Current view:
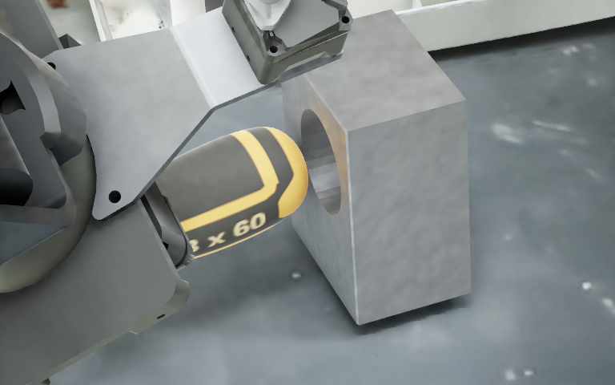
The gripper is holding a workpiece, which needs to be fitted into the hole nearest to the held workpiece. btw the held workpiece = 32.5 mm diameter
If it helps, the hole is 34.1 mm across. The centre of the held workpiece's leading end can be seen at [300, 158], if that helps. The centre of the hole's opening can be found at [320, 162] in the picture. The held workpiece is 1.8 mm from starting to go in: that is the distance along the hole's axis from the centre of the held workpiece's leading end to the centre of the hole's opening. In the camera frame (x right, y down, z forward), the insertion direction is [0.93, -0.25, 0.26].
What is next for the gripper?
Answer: Tilt the workpiece's tail end 8° up in the image and 3° farther from the camera, pivoting on its leading end. Shift the workpiece 2.7 mm down in the image and 15.2 mm closer to the camera. Then push it straight in.
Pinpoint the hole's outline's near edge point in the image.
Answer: [335, 158]
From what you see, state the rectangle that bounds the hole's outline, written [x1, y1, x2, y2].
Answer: [300, 108, 341, 215]
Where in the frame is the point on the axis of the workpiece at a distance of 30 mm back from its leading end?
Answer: [215, 194]
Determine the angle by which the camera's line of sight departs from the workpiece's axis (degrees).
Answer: 72°
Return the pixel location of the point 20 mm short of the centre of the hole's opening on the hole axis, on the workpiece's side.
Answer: [259, 178]
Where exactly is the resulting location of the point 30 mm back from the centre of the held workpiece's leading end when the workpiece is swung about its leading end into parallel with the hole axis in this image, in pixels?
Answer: [210, 182]
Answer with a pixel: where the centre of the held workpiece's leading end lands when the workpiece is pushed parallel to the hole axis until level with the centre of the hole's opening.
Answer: [305, 157]
